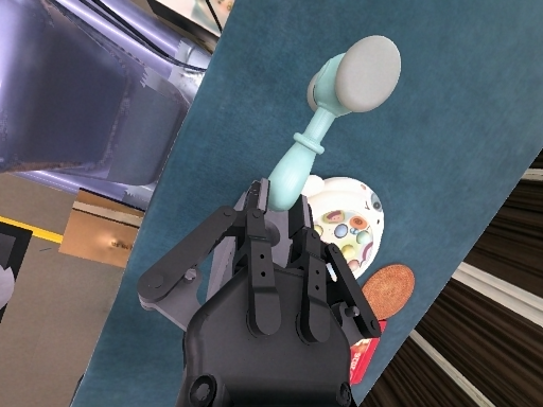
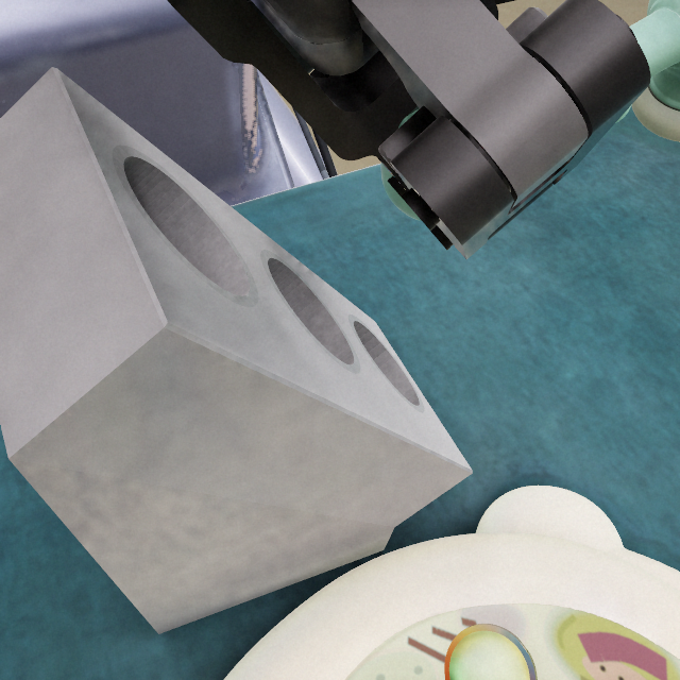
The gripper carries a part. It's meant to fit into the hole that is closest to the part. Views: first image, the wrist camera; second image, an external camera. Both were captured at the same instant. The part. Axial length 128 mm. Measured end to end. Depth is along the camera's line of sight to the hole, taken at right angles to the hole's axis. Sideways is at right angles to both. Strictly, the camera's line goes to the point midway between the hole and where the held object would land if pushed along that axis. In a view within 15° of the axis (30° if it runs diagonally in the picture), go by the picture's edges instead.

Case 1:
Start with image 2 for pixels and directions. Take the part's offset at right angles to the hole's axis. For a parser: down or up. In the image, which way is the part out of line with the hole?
up
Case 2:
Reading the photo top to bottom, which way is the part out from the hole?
Toward the top
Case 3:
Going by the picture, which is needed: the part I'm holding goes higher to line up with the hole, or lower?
lower
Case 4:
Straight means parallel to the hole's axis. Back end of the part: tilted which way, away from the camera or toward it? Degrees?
Away from the camera, 17°
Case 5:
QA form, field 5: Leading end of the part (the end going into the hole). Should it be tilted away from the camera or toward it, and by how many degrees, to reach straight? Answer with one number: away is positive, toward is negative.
17°
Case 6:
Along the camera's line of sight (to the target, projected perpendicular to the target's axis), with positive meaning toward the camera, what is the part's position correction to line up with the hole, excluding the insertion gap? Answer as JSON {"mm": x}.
{"mm": 7}
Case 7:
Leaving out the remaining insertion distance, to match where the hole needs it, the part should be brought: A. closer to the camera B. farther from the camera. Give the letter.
A
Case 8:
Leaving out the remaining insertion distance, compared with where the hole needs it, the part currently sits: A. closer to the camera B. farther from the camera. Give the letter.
B
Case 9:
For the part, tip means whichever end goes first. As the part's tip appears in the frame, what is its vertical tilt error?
Tip tilted up
